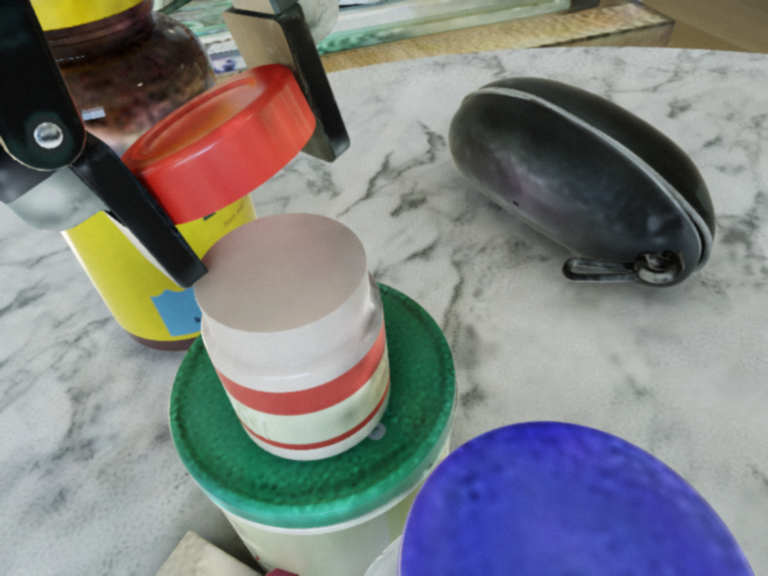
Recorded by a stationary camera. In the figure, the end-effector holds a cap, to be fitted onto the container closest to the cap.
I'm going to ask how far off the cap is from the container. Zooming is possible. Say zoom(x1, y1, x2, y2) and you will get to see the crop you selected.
zoom(40, 10, 450, 420)
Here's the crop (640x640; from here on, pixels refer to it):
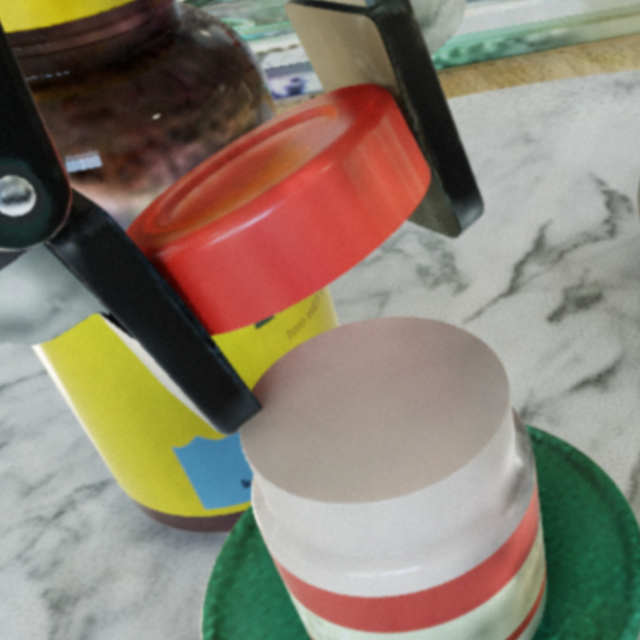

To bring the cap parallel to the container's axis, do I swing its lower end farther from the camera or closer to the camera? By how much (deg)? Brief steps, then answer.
If it were straight, the cap would be seen about 60° from end-on
It's seen about 74° from end-on
Its tail end leans 74 - 60 = 14° farther from the camera, so its lower end points closer to the camera
=> 14° farther

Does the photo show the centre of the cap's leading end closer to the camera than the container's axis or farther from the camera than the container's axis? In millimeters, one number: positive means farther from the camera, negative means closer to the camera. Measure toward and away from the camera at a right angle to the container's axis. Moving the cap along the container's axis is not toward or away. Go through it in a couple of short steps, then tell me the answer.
Lower end at (303, 242), container at (374, 399)
Gap along the axis ≈ 15.7 mm
Pushed straight on, it lands at (328, 325)
Its miss has a component of 83.1 px farther from the camera
Scale that way ≈ 4.07 px/mm
Offset = 83.1 / 4.07 = 20.4 mm
=> +20.4

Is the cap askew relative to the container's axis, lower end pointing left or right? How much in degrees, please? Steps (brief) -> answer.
Lower end at (303, 242)
10 mm back along its center line: (262, 183)
If it were straight, that would be at (284, 180)
The difference has a component of 23.0 px left
At about 7.26 px/mm, that's 23.0 / 7.26 = 3.2 mm
Its tail end leans asin(3.2 / 10) = 19° that way, so its lower end points right
=> 19° right

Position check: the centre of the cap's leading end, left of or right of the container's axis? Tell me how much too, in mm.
3.7 mm left

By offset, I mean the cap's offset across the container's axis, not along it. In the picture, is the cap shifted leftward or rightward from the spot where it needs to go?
It's shifted leftward.

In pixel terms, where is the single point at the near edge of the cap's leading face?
(304, 299)

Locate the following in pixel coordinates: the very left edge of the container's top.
(237, 436)

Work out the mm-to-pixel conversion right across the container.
6.9

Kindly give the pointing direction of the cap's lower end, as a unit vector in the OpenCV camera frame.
[0.42, 0.70, 0.57]

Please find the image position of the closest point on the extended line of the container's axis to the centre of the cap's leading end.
(351, 313)
